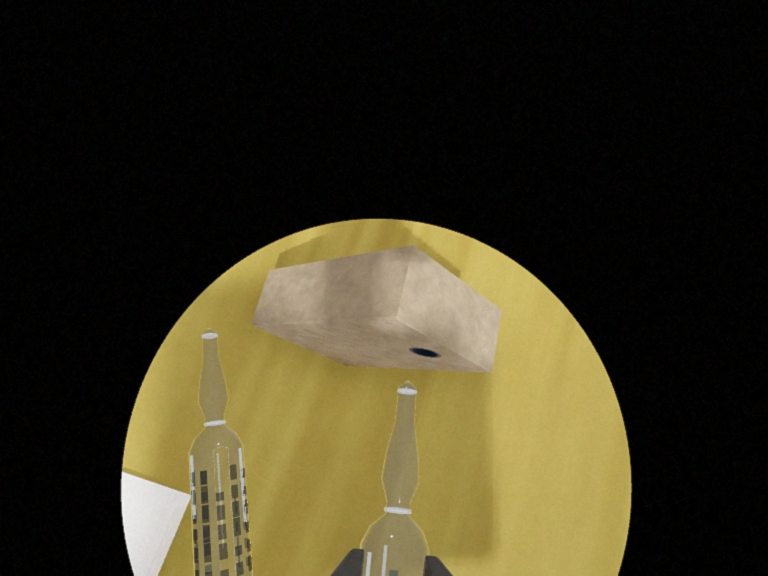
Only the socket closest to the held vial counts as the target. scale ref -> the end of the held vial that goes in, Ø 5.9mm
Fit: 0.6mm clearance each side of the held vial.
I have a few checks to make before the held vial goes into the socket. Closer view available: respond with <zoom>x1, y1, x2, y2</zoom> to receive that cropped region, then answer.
<zoom>310, 320, 510, 520</zoom>
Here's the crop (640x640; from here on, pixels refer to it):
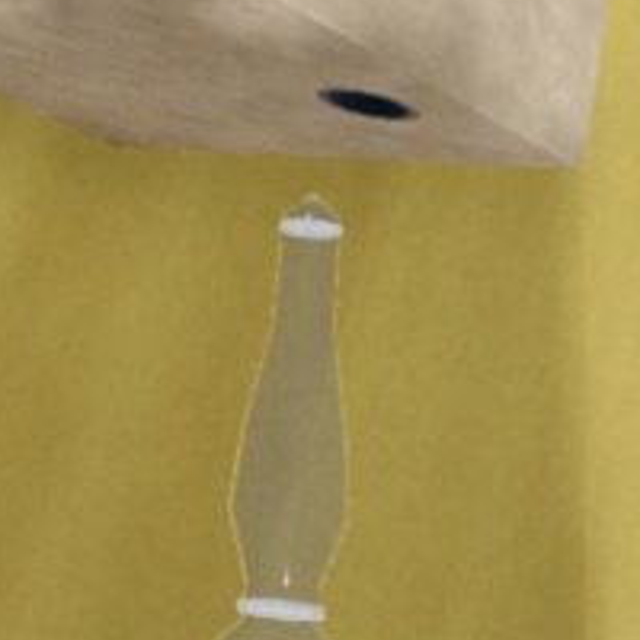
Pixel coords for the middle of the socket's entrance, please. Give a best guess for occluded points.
[367, 104]
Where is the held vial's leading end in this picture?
[313, 192]
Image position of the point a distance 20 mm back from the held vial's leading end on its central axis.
[294, 444]
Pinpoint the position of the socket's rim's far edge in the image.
[364, 114]
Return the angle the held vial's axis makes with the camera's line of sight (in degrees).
81
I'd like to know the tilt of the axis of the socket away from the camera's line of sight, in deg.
76
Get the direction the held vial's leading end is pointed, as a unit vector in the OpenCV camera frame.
[0.09, -0.94, 0.33]
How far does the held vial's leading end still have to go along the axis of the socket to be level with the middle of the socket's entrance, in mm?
8 mm
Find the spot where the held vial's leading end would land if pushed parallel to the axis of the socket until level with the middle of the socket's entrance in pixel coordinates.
[334, 98]
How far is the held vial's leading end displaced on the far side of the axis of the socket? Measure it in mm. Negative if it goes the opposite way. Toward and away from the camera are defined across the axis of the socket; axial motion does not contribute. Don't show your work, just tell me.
0
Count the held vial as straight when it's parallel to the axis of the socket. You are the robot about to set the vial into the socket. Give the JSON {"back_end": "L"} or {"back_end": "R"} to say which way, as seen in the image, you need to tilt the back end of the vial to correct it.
{"back_end": "L"}
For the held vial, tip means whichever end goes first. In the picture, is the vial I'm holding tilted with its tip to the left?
Yes
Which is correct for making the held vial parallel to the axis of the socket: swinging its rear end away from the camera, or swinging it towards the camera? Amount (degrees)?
1° towards
